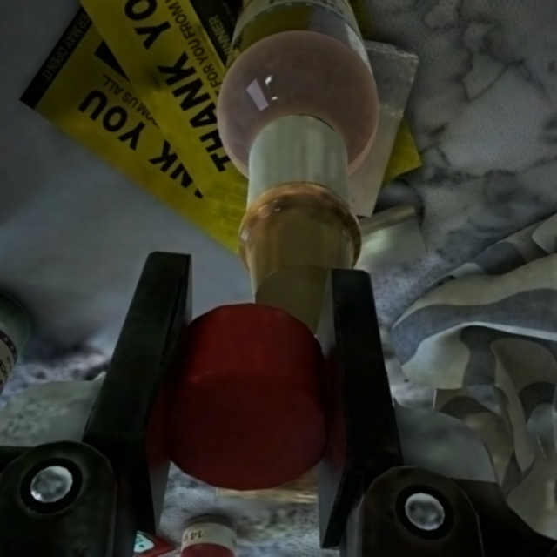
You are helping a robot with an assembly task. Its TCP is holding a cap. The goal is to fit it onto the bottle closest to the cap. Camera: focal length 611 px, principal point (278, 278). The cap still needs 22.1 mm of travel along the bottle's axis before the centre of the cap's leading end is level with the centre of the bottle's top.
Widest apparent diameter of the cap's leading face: 150 px
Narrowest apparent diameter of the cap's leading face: 115 px
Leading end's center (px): (248, 364)
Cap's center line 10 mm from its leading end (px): (245, 411)
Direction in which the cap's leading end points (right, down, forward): [0.01, -0.55, 0.83]
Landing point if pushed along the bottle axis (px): (254, 276)
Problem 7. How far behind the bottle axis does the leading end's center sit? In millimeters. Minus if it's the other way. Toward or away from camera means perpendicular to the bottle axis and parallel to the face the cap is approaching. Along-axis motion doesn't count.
-6.2
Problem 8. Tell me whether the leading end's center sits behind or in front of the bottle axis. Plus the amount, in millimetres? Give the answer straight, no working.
6.2 mm in front
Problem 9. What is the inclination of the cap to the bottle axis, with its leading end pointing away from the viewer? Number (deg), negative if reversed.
+5
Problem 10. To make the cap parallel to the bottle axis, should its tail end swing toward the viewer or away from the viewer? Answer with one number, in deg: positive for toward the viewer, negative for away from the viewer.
-5
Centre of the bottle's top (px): (301, 302)
